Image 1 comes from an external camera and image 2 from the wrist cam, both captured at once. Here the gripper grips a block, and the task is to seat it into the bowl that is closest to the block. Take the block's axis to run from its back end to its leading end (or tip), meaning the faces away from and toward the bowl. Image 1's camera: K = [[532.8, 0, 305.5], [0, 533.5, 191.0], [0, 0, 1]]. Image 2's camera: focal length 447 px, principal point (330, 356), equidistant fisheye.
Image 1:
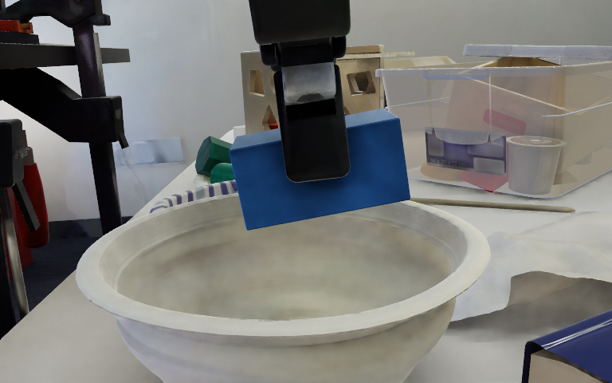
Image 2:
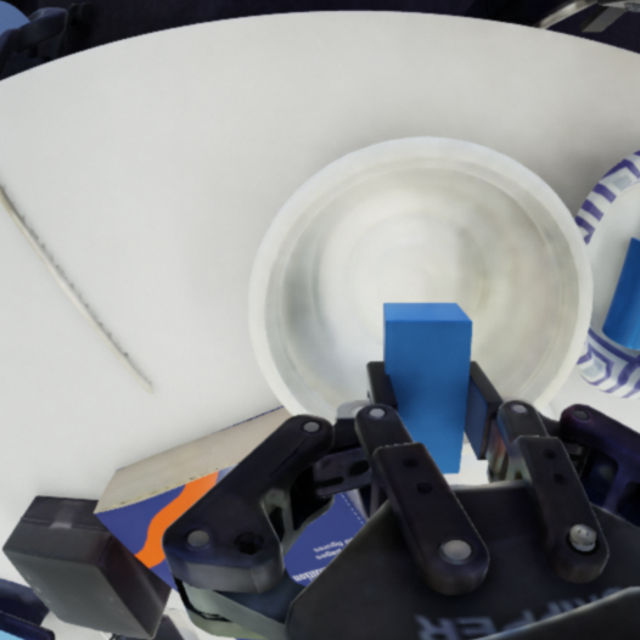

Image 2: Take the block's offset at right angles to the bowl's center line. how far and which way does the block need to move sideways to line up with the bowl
10 mm right

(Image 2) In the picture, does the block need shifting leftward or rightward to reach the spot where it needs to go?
It needs shifting rightward.

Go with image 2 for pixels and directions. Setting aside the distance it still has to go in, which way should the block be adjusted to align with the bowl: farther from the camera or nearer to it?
Nearer

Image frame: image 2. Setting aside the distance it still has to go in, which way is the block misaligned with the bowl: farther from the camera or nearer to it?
Farther

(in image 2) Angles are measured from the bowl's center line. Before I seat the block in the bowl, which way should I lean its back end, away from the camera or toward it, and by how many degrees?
Away from the camera, by 8 degrees.

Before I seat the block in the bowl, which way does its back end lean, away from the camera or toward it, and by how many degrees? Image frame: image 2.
Toward the camera, by 8 degrees.
